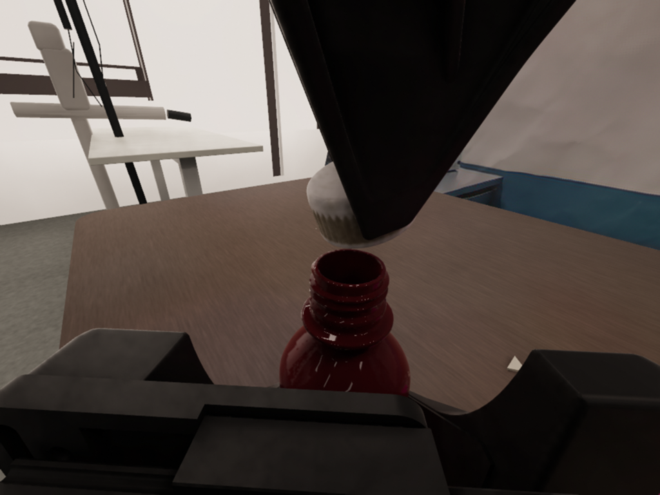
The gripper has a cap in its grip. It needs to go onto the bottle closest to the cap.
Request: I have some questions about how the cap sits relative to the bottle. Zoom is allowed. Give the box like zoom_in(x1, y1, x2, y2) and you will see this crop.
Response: zoom_in(270, 150, 450, 330)
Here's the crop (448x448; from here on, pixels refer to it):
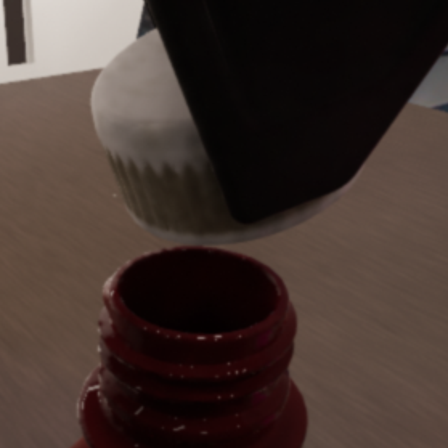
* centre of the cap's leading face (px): [240, 164]
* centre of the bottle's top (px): [198, 286]
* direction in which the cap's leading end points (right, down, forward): [0.30, 0.74, 0.60]
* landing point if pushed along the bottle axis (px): [231, 284]
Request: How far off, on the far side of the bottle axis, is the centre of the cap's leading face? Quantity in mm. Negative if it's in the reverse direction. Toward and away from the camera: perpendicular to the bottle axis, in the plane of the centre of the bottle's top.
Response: 1.1
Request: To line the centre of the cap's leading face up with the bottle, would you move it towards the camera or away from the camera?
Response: towards
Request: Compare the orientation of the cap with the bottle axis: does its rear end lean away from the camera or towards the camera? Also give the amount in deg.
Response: towards, 14°
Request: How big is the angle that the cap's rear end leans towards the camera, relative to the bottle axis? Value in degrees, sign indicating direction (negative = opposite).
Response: 14
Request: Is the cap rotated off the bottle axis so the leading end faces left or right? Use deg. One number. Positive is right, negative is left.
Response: 17
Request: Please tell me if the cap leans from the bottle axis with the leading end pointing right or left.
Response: right
